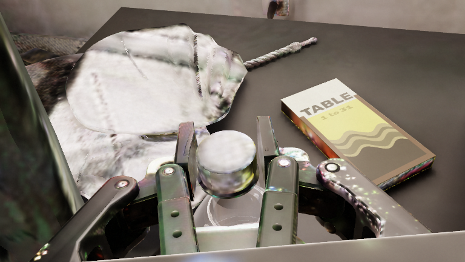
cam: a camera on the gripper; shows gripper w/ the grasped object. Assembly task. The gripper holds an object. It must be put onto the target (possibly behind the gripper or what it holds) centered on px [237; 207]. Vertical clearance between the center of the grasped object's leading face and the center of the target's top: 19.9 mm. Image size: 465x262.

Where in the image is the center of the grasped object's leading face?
[228, 174]

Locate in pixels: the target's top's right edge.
[271, 203]

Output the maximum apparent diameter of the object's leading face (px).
62

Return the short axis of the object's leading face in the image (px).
48

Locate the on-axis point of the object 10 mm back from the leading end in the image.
[226, 161]

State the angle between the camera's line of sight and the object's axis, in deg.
41

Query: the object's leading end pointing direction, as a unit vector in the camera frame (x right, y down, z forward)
[0.07, 0.73, 0.68]

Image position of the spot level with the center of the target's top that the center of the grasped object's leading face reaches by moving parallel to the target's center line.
[230, 198]

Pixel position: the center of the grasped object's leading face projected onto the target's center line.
[235, 183]

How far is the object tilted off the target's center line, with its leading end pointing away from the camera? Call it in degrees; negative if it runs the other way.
+1

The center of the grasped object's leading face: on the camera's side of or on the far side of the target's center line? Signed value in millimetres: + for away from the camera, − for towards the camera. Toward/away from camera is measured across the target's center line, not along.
+6

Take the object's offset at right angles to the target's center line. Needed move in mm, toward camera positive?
6 mm
